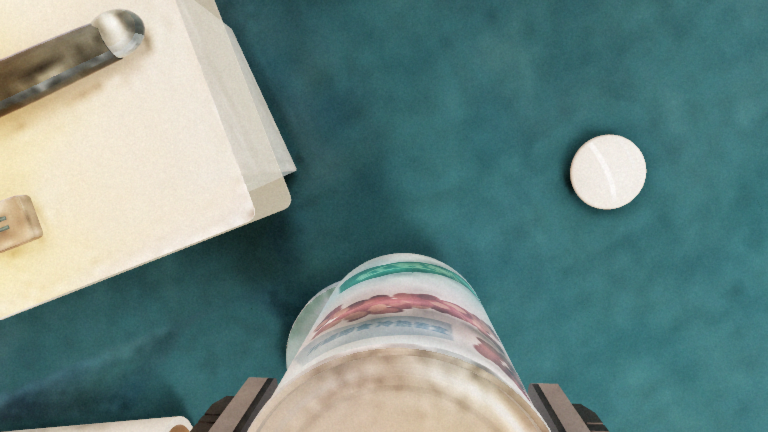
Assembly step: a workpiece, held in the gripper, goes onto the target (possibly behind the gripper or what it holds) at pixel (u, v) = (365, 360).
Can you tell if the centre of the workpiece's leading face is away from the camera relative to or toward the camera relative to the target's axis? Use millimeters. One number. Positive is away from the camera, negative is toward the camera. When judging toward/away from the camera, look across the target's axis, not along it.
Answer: -15.6
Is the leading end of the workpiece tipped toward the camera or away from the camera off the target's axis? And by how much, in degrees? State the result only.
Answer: away, 1°
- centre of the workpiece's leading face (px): (403, 335)
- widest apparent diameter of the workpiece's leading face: 167 px
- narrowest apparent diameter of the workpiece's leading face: 162 px
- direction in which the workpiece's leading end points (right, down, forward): [0.04, -0.09, 1.00]
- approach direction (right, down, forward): [0.04, -0.10, 0.99]
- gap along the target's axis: 11.0 mm
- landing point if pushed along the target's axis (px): (403, 327)
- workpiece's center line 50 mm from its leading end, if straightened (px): (403, 386)
